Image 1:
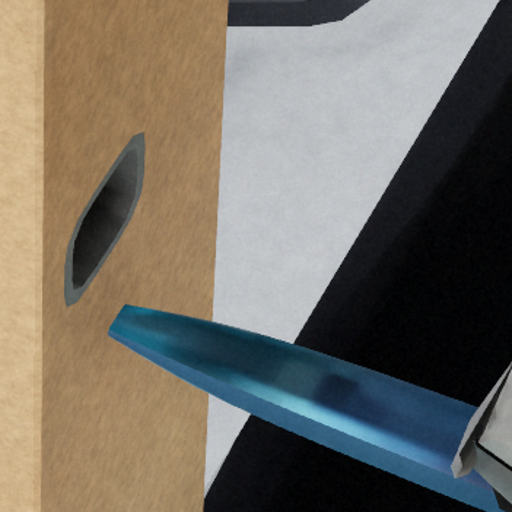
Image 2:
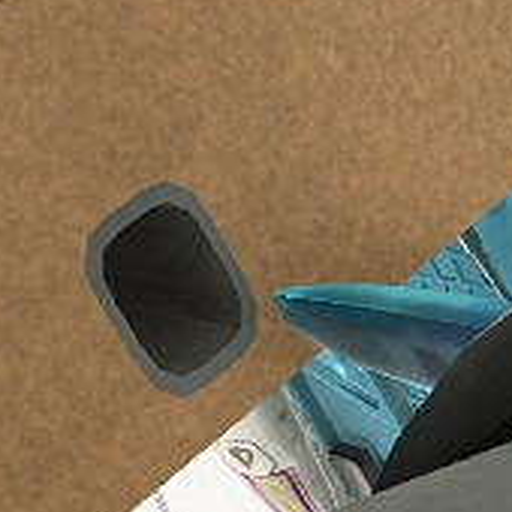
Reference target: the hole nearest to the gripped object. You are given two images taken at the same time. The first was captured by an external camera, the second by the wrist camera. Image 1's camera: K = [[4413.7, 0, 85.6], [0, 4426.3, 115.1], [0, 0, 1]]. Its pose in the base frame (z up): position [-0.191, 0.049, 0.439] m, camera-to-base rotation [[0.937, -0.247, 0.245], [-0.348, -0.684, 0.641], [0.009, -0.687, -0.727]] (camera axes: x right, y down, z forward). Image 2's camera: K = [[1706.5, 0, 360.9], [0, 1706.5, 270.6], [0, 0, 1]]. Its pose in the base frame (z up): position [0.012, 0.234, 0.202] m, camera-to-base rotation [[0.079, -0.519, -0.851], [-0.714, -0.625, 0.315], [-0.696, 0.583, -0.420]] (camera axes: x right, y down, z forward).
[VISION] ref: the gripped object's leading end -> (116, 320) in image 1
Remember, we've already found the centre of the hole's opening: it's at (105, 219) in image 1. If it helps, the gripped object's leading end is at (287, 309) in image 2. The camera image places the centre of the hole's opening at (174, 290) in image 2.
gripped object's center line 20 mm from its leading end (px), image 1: (330, 401)
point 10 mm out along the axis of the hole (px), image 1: (211, 258)
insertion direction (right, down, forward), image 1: [-0.90, -0.33, 0.30]
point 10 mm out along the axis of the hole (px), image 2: (242, 305)
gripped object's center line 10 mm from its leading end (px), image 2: (362, 326)
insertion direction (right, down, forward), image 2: [-0.57, -0.10, 0.81]
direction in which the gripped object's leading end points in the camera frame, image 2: [-0.57, -0.10, 0.81]
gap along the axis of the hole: 3.8 mm
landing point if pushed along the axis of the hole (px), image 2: (260, 303)
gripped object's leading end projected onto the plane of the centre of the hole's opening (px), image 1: (76, 304)

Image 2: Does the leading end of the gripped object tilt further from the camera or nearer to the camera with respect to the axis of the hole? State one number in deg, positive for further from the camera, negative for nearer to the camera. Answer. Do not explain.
0.0

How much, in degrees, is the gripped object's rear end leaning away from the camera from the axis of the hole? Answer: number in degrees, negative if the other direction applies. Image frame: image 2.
0.0

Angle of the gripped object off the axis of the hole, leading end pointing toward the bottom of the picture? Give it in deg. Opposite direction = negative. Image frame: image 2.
-0.5

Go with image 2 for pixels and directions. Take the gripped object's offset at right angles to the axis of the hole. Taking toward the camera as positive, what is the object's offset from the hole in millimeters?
-7.7 mm
